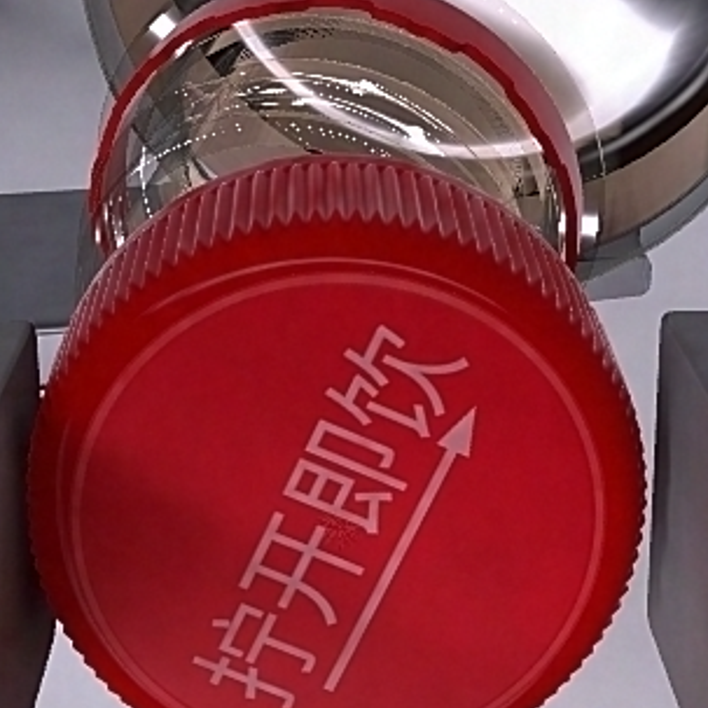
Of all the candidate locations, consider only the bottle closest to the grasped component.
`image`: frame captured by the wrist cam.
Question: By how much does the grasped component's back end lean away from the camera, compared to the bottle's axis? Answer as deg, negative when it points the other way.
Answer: -14.5
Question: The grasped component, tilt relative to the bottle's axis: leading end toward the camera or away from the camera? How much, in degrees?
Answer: 14.5° away
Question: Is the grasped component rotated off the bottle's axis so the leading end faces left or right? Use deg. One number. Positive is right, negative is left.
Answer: -7.3
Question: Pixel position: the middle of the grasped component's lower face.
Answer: [335, 420]
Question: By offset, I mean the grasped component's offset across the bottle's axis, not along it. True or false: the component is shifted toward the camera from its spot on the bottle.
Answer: False
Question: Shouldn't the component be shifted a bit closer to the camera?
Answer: Yes
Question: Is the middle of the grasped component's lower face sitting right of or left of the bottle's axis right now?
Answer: Right
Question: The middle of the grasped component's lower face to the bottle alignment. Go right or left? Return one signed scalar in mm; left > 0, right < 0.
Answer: 4
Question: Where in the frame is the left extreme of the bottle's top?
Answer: [75, 247]
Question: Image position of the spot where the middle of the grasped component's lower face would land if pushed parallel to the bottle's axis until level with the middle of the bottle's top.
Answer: [350, 376]
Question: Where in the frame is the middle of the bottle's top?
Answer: [290, 327]
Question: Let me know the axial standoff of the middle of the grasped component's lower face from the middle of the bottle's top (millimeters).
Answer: 4
